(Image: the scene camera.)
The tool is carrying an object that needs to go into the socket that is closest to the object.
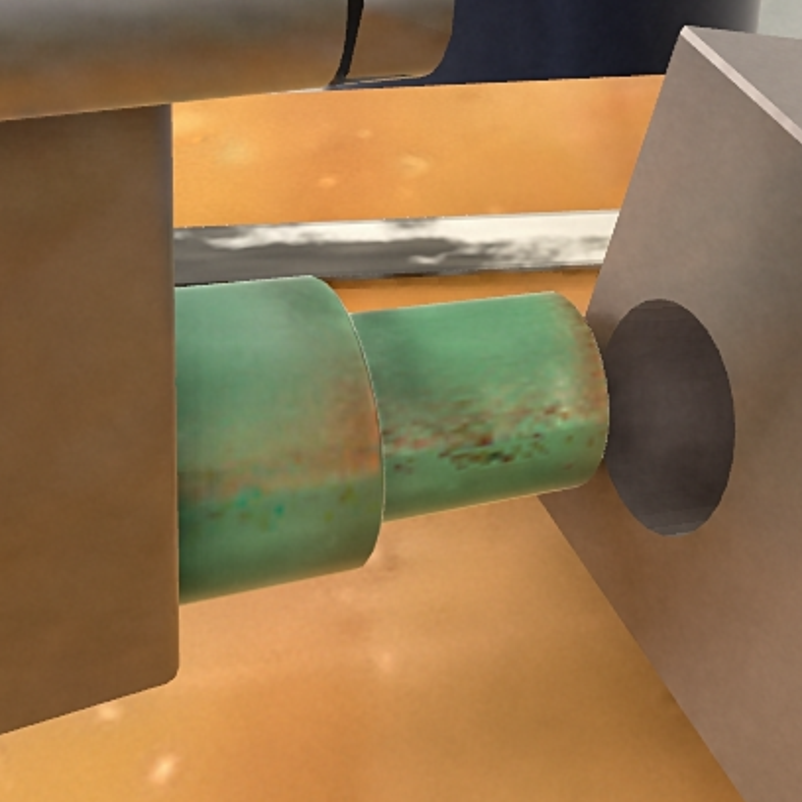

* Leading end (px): (564, 389)
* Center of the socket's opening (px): (661, 418)

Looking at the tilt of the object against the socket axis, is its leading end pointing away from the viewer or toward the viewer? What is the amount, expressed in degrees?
Toward, 5°

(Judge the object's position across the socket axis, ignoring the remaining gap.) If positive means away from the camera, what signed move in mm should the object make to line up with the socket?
-9.0 mm

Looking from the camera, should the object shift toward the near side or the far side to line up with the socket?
Near side
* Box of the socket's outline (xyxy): [597, 299, 734, 536]
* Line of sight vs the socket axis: 55°
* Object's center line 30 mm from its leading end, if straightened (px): (273, 408)
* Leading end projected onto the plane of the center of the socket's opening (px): (609, 386)
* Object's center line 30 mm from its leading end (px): (268, 434)
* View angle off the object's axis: 64°
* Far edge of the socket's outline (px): (597, 422)

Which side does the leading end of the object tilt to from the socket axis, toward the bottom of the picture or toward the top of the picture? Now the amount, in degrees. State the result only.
Up, 4°

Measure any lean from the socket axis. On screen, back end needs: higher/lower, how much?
Higher, 4°
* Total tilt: 6°
